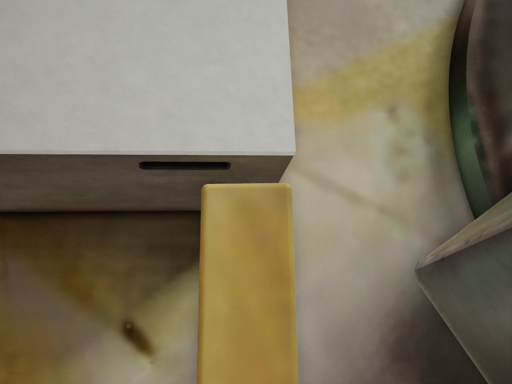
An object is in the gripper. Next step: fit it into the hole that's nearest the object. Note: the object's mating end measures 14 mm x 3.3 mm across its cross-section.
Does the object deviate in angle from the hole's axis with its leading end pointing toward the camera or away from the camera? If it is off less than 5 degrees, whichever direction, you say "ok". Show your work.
If it were straight, the object would be seen about 73° from end-on
It's seen about 76° from end-on
Its tail end leans 76 - 73 = 3° away from the camera, so its leading end points toward the camera
So: ok
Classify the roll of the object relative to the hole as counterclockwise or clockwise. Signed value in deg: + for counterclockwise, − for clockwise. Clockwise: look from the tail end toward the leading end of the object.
3
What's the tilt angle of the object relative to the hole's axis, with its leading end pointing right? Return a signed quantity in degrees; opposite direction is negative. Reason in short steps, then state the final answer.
Leading end at (246, 183)
20 mm back along its center line: (247, 320)
If it were straight, that would be at (251, 319)
The difference has a component of 3.8 px left
At about 7.07 px/mm, that's 3.8 / 7.07 = 0.5 mm
Its tail end leans asin(0.5 / 20) = 1° that way, so its leading end points right
So: 1
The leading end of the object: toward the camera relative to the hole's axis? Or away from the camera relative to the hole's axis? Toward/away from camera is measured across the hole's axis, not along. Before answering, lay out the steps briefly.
Leading end at (246, 183), hole at (185, 165)
Gap along the axis ≈ 5.3 mm
Pushed straight in, it lands at (245, 150)
Its miss has a component of 14.4 px toward the camera
Scale that way ≈ 2.09 px/mm
Offset = 14.4 / 2.09 = 6.9 mm
So: Toward
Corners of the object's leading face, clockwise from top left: (201, 180), (292, 181), (289, 186), (201, 185)
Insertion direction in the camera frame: [-0.04, -0.96, 0.27]
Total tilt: 3 degrees
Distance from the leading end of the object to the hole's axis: 11.7 mm
